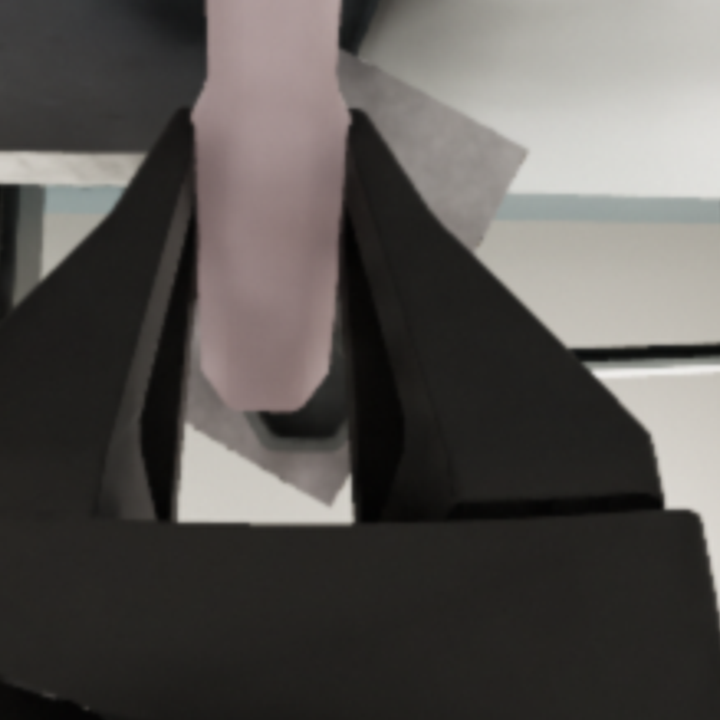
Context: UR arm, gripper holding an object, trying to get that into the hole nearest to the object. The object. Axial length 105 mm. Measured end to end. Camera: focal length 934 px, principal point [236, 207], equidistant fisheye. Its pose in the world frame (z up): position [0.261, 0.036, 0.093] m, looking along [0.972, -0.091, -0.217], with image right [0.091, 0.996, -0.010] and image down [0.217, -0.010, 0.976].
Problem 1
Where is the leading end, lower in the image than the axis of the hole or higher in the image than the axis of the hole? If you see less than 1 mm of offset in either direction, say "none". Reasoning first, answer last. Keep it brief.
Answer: Leading end at [265, 372], hole at [302, 388]
Gap along the axis ≈ 43.4 mm
Pushed straight in, it lands at [275, 380]
Its miss has a component of 7.5 px up in the image
Scale that way ≈ 4.44 px/mm
Offset = 7.5 / 4.44 = 1.7 mm
=> higher
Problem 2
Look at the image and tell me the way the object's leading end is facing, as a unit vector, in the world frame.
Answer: [0.77, -0.06, 0.64]
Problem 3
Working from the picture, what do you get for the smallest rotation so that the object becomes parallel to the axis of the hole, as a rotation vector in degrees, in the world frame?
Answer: [0, 40, 3]
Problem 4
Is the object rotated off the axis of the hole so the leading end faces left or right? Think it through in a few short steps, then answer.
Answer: Leading end at [265, 372]
50 mm back along its center line: [270, 136]
If it were straight, that would be at [243, 355]
The difference has a component of 22.7 px right
At about 7.47 px/mm, that's 22.7 / 7.47 = 3.0 mm
Its rear end leans asin(3.0 / 50) = 3° that way, so its leading end points left
=> left
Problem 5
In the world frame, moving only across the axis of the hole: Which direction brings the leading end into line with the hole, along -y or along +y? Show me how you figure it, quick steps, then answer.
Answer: Move right ≈ 6.1 mm, along [0.01, 1.00, -0.01]
Move down in the image ≈ 1.7 mm, along [0.00, 0.01, 1.00]
y: 6.1 × 1.0 + 1.7 × 0.01 = 6.1 mm
=> +y
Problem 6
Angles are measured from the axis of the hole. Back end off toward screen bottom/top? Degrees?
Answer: Toward screen top, 40°
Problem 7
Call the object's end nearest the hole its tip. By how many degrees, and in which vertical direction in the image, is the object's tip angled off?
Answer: 40° down
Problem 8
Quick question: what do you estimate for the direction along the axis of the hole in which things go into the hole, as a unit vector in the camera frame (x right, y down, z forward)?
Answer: [0.08, 0.22, 0.97]
